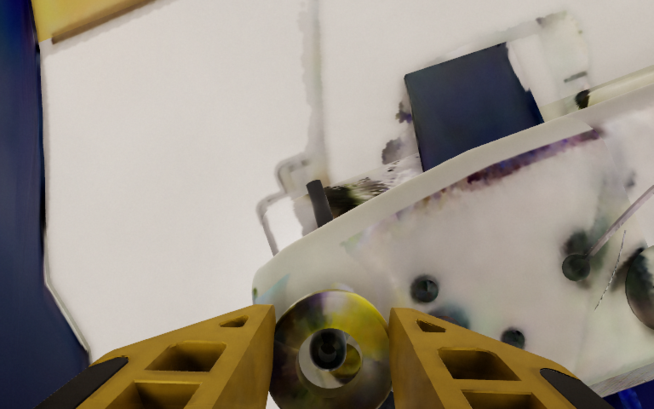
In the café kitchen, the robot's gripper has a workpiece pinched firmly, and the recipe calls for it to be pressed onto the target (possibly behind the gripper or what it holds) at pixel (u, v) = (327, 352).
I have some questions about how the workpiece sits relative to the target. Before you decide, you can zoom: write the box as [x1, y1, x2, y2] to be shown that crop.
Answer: [230, 219, 420, 409]
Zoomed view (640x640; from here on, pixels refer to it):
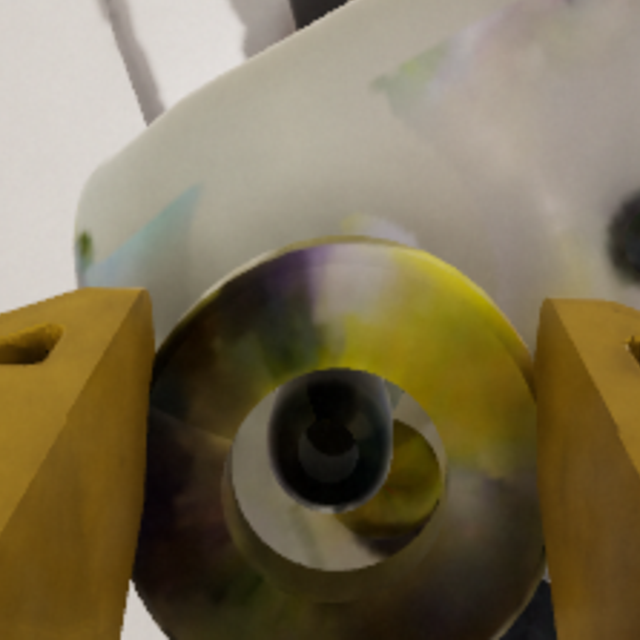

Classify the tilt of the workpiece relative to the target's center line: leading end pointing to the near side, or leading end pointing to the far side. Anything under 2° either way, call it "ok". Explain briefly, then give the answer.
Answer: If it were straight, the workpiece would be seen about 22° from end-on
It's seen about 22° from end-on
Its tail end leans 22 - 22 = 0°
Answer: ok

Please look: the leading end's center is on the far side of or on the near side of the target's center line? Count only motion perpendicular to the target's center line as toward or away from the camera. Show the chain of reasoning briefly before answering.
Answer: Leading end at (333, 455), target at (329, 451)
Gap along the axis ≈ 4.8 mm
Pushed straight on, it lands at (335, 433)
Its miss has a component of 18.5 px to the near side
Scale that way ≈ 11.61 px/mm
Offset = 18.5 / 11.61 = 1.6 mm
Answer: Near side
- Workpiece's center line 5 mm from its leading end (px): (332, 481)
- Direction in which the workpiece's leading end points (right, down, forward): [0.03, 0.04, 1.00]
